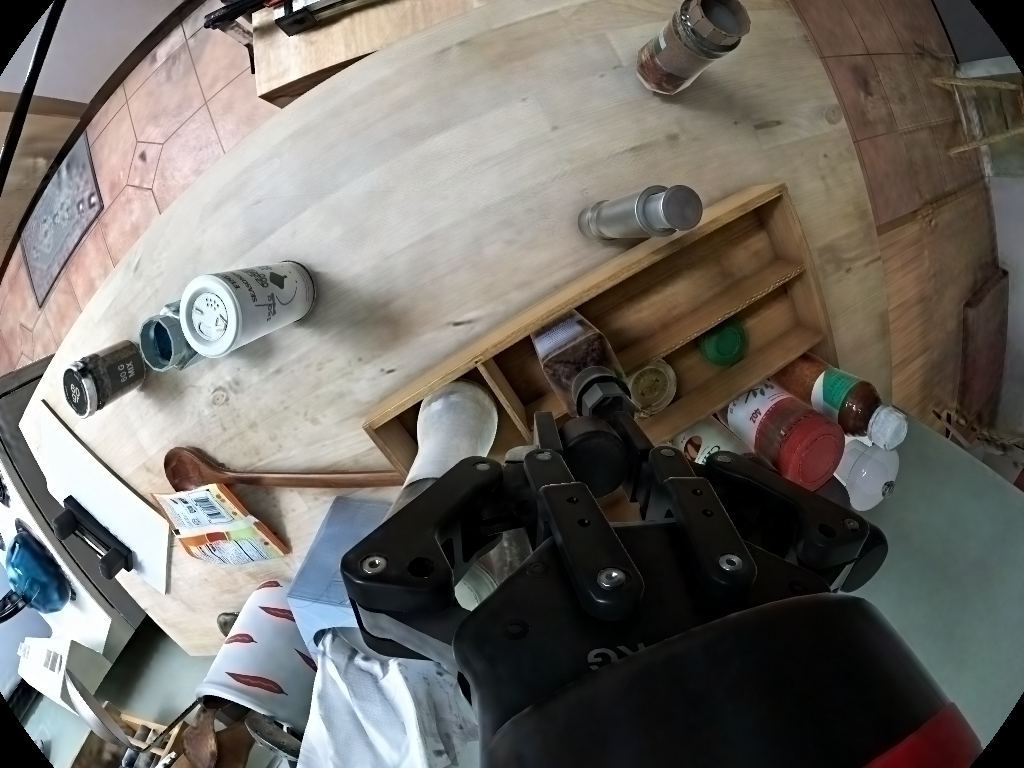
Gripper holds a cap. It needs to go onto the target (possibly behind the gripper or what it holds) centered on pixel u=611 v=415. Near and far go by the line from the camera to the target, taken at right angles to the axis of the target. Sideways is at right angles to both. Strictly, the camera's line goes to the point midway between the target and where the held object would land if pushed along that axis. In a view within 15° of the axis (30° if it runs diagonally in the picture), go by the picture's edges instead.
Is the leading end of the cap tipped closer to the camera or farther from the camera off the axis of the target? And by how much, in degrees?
Farther, 5°
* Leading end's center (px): (584, 447)
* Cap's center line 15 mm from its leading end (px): (592, 463)
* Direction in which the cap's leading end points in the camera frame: [-0.03, -0.24, 0.97]
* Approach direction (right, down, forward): [-0.04, -0.33, 0.94]
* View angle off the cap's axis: 26°
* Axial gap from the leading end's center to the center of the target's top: 16.6 mm
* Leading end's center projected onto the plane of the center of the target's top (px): (577, 429)
